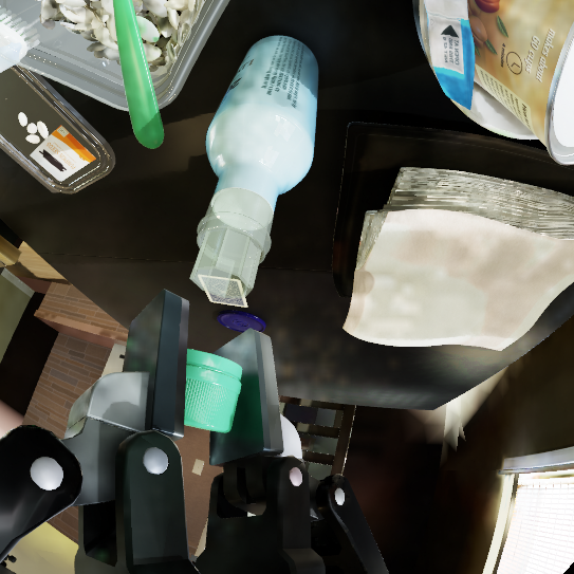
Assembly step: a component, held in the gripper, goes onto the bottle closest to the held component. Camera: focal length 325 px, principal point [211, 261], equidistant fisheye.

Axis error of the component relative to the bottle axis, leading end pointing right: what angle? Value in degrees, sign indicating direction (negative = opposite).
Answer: -3.7
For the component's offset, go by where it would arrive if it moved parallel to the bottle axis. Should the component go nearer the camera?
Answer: No
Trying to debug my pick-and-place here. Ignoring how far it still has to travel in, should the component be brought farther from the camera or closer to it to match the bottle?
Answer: Farther
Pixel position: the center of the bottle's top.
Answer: [220, 283]
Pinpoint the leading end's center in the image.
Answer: [198, 361]
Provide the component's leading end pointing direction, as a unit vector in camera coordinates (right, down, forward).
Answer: [0.20, -0.84, 0.50]
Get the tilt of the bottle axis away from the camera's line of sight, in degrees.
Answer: 63.9
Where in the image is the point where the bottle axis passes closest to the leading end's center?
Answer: [197, 361]
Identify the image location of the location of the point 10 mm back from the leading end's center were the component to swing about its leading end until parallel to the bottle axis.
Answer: [188, 394]
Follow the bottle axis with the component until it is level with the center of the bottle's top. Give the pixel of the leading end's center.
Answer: [222, 281]
